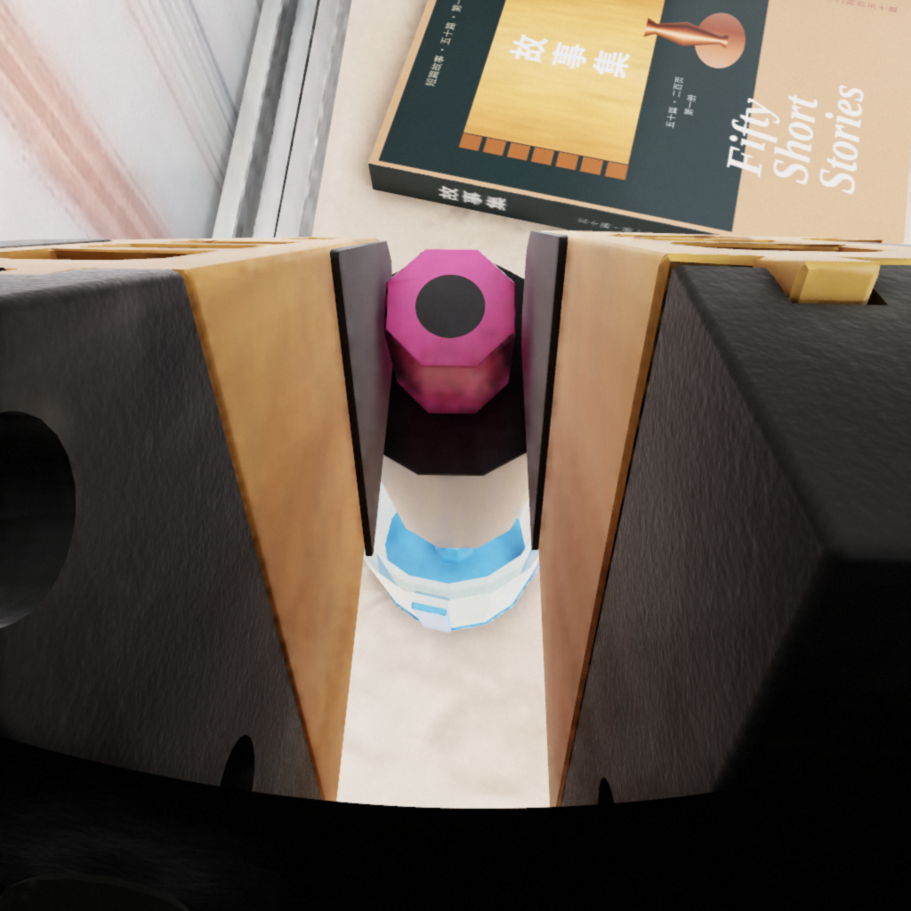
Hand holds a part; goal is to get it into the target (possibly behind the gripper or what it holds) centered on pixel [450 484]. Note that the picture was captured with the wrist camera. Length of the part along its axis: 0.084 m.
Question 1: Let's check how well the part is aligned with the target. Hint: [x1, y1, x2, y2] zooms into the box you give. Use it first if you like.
[240, 180, 790, 730]
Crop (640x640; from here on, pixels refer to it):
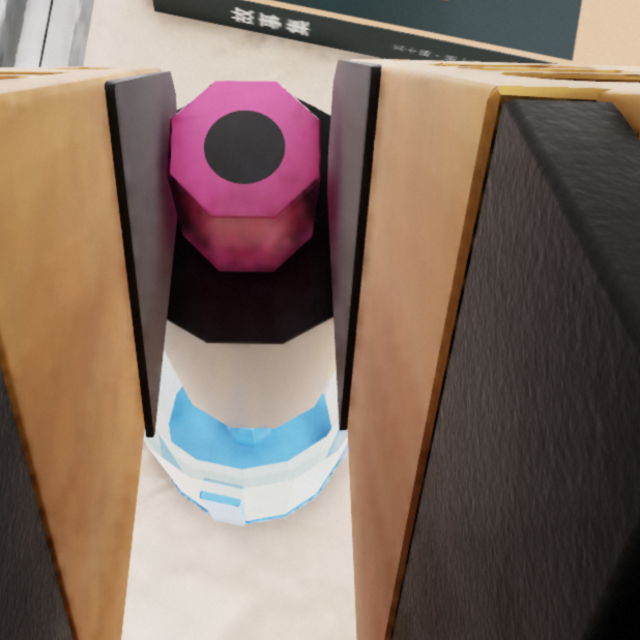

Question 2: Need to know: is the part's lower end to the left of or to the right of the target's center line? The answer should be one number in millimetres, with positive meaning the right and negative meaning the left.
2.0

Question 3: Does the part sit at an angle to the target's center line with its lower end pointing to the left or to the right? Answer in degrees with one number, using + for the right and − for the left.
0

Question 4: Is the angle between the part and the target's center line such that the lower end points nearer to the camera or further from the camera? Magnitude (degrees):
further, 3 degrees

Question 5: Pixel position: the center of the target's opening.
(244, 354)

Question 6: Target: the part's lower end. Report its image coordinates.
(254, 347)

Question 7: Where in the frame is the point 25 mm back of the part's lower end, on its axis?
(252, 312)

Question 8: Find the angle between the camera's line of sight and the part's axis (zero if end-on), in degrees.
14 degrees

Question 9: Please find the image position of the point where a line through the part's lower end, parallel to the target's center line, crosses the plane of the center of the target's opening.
(254, 351)

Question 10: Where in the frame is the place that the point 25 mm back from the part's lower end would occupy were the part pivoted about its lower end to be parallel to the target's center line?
(252, 303)

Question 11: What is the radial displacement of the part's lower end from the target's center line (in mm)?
2.1 mm
